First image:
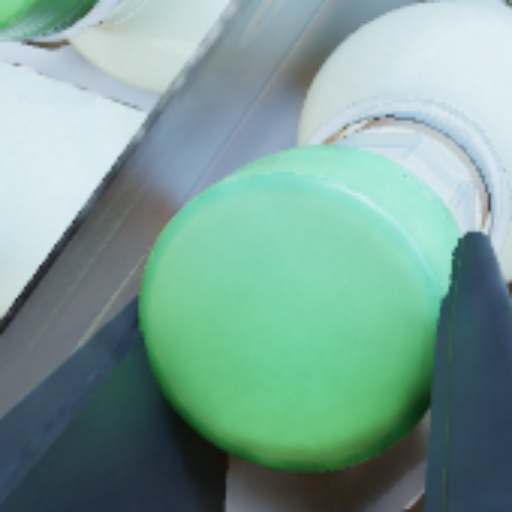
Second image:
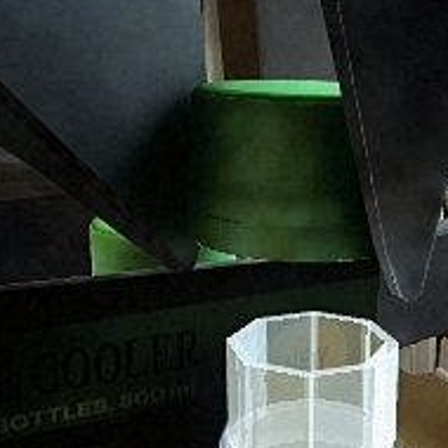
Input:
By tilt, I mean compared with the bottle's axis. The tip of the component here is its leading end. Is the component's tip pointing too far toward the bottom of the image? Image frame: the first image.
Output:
Yes
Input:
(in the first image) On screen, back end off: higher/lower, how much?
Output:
Higher, 2°
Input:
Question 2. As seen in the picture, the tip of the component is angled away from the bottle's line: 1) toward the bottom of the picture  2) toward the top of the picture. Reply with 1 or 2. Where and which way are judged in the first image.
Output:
1
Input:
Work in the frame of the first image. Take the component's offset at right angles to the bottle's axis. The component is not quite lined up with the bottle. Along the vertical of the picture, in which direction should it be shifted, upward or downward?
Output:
Upward
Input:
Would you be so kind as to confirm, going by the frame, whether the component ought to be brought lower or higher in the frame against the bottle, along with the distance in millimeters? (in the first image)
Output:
Higher, 1.1 mm
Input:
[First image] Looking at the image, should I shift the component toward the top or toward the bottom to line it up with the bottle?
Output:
Shift it toward the top of the image.
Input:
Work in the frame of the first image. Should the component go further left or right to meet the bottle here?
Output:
right
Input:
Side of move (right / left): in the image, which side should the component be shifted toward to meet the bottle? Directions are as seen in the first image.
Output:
Right
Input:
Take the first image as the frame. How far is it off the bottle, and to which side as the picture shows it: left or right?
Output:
1.1 mm to the left
